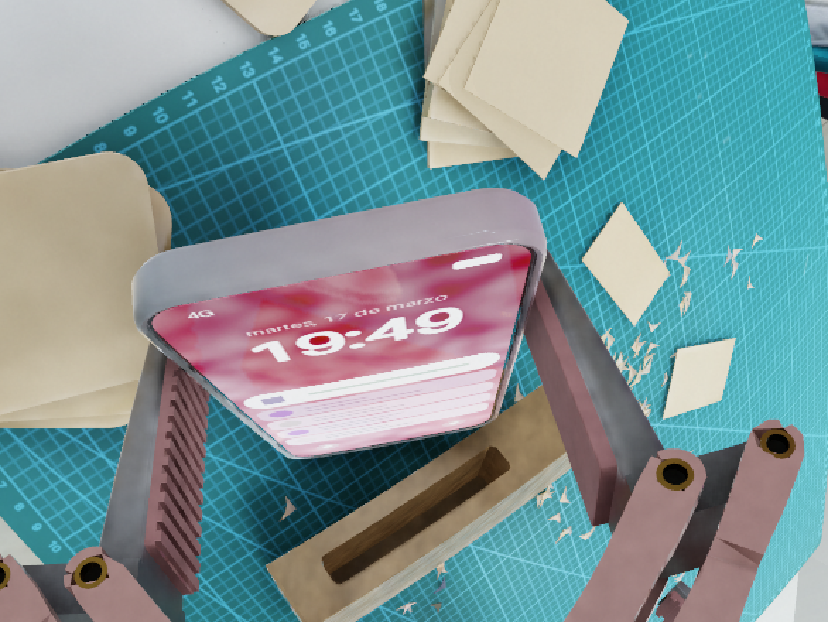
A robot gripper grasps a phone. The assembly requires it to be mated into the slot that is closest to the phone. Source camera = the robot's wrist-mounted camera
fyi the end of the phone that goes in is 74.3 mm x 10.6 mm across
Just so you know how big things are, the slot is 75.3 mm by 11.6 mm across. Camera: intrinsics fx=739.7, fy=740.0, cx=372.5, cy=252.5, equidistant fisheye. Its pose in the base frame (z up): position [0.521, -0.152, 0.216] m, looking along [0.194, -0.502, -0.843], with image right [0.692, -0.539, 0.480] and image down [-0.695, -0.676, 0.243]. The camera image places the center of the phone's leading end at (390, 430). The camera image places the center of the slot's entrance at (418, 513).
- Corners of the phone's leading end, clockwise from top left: (302, 431), (474, 399), (480, 428), (306, 460)
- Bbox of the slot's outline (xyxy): [317, 443, 512, 586]
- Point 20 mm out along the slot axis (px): (423, 496)
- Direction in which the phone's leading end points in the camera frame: [0.09, 0.43, 0.90]
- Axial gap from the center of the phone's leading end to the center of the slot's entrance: 7.5 mm
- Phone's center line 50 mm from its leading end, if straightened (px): (396, 364)
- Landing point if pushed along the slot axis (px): (389, 438)
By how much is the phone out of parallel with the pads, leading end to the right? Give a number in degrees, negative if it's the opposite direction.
0
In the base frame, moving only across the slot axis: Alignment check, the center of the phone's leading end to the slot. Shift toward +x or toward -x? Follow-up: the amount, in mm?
-x, 12.4 mm
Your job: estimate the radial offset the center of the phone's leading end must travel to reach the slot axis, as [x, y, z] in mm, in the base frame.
[-12.4, -12.3, 24.3]
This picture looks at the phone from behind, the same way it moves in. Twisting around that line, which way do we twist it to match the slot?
Counterclockwise.
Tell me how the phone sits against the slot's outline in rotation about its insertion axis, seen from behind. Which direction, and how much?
Clockwise, 25 degrees
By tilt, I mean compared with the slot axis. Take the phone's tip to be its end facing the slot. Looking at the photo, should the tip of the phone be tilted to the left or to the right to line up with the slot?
To the left.
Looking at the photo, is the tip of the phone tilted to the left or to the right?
To the right.
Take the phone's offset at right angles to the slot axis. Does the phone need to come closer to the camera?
Yes.
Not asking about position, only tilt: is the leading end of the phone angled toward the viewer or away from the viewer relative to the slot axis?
Away
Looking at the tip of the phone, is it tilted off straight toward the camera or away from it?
Away
